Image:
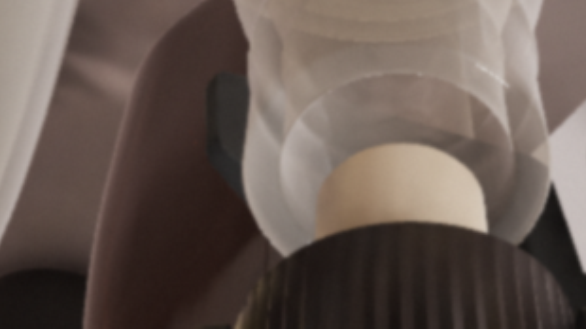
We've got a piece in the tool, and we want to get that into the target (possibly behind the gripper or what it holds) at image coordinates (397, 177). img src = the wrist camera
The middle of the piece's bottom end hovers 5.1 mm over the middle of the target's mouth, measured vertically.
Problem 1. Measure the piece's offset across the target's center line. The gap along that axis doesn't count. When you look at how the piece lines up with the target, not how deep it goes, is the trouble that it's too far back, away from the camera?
No

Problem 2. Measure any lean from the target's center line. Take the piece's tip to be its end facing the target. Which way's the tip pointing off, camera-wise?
Toward the camera.

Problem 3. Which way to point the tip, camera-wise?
Away from the camera.
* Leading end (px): [399, 199]
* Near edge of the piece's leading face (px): [396, 137]
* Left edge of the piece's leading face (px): [316, 202]
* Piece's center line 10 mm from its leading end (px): [403, 288]
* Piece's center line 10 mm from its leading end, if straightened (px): [403, 277]
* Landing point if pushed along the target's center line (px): [397, 163]
